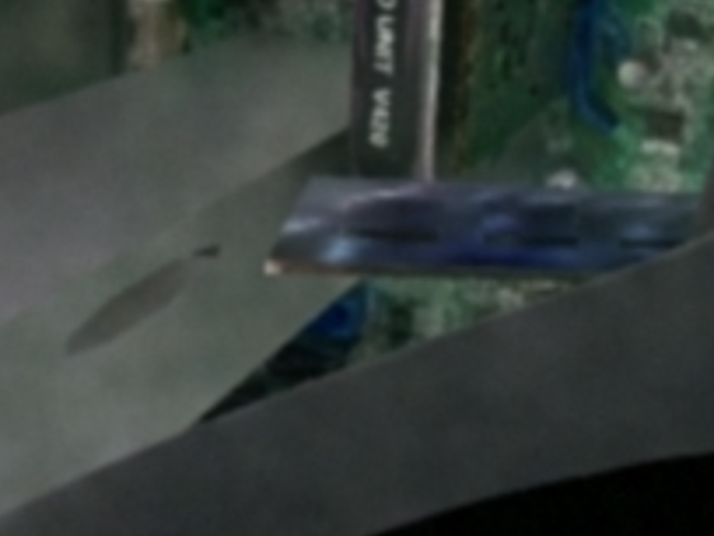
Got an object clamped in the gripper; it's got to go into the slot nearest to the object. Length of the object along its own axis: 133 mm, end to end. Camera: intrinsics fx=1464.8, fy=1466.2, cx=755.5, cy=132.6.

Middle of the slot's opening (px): (150, 294)
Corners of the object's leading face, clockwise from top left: (310, 175), (310, 186), (266, 273), (266, 260)
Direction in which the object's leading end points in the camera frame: [-0.98, -0.05, -0.17]
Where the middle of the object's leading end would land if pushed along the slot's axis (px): (167, 203)
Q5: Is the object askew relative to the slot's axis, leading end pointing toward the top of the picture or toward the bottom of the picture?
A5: Down
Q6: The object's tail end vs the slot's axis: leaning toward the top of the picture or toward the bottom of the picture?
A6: Up
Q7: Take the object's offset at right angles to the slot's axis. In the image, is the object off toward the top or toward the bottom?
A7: Top
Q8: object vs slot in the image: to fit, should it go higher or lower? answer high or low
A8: low
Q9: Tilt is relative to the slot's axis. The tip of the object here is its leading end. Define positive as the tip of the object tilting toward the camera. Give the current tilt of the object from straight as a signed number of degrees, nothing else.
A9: 13
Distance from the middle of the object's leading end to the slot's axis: 9.3 mm
